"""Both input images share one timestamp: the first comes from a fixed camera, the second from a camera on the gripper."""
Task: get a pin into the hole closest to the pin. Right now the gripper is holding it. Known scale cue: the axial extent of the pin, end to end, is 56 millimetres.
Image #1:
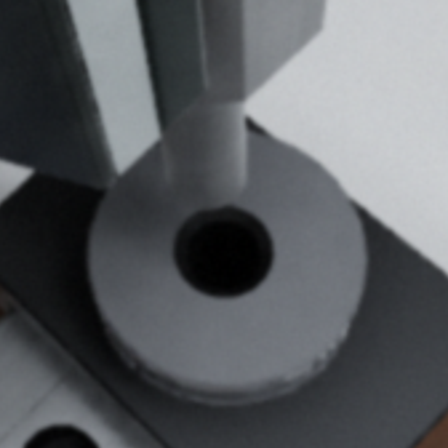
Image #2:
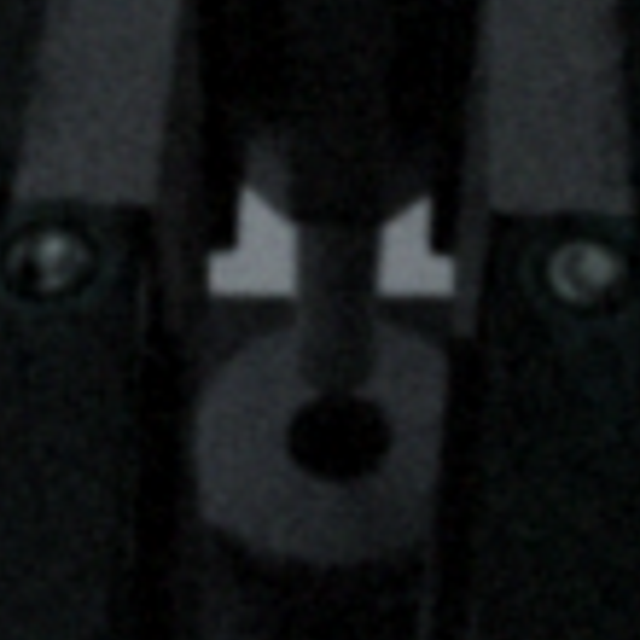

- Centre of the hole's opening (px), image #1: (223, 250)
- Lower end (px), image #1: (206, 178)
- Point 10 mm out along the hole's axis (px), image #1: (224, 208)
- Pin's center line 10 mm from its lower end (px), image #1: (201, 121)
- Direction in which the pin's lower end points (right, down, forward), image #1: [0.22, 0.39, 0.90]
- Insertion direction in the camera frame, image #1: [0.18, 0.39, 0.90]
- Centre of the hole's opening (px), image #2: (339, 437)
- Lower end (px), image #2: (335, 367)
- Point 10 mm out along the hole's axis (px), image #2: (338, 365)
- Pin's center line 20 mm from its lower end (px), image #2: (338, 201)
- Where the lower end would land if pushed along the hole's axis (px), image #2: (337, 458)
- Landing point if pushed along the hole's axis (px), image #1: (206, 234)
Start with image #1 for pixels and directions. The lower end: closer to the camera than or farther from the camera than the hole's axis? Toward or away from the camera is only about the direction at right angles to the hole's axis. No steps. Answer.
Farther
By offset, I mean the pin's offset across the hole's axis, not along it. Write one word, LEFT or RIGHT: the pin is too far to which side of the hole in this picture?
LEFT
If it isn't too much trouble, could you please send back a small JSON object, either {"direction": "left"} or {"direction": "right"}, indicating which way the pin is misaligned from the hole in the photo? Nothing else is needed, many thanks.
{"direction": "left"}
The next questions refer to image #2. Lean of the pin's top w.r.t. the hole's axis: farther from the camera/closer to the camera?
Closer
